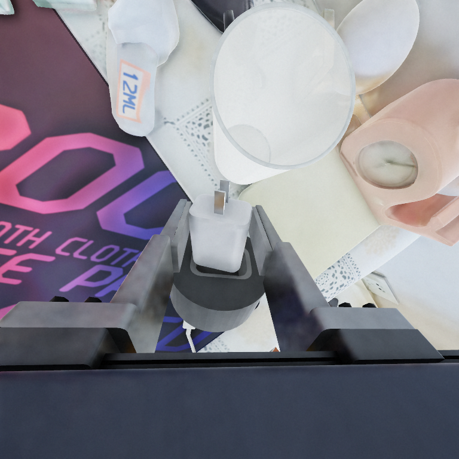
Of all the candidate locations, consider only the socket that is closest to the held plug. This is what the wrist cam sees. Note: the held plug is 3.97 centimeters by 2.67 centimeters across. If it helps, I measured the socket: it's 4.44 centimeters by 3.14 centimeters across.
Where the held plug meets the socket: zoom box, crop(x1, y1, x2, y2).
crop(150, 170, 290, 310)
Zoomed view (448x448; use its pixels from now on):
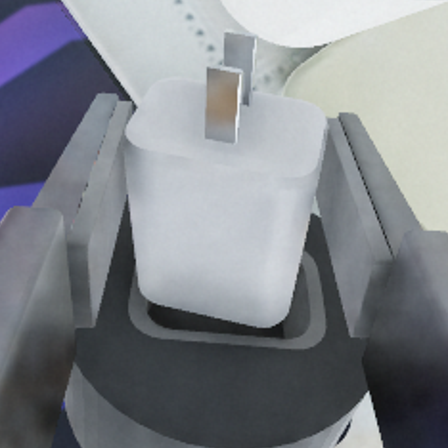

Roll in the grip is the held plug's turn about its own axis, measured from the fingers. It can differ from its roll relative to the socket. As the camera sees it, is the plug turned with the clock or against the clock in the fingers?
with

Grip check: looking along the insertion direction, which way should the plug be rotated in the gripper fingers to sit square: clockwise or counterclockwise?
Counterclockwise

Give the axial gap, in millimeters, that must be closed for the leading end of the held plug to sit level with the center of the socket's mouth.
3.1 mm

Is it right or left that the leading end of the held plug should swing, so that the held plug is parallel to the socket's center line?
Left

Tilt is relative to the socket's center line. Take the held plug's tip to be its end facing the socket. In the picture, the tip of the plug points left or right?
right

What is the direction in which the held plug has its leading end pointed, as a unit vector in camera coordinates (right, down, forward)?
[-0.08, 0.70, 0.71]

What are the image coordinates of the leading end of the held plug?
[219, 278]

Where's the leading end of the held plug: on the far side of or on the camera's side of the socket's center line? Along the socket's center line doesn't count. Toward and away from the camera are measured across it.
Camera's side

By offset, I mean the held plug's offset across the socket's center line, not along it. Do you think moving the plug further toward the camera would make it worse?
Yes

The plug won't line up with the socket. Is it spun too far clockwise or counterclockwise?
It's spun 13.2° too far clockwise.

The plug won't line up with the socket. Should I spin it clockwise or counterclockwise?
Spin it 13.2° counterclockwise.

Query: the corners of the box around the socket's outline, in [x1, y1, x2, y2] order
[141, 236, 314, 341]

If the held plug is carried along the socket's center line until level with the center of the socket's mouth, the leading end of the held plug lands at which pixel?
[217, 286]

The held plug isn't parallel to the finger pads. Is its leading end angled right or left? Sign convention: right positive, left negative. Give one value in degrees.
+2.1

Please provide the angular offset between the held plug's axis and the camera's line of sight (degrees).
35.7

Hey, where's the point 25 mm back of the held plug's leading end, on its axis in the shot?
[223, 216]

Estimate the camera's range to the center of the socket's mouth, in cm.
15.5 cm

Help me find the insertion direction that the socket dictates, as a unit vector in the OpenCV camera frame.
[-0.19, 0.75, 0.64]

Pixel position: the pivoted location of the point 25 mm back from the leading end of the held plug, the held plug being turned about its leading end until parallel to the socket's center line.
[234, 211]

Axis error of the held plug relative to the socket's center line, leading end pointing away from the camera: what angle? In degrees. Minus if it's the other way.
+5.6

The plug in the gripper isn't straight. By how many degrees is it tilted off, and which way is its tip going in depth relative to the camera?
5.6°, tip away from the camera

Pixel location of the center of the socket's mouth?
[230, 285]
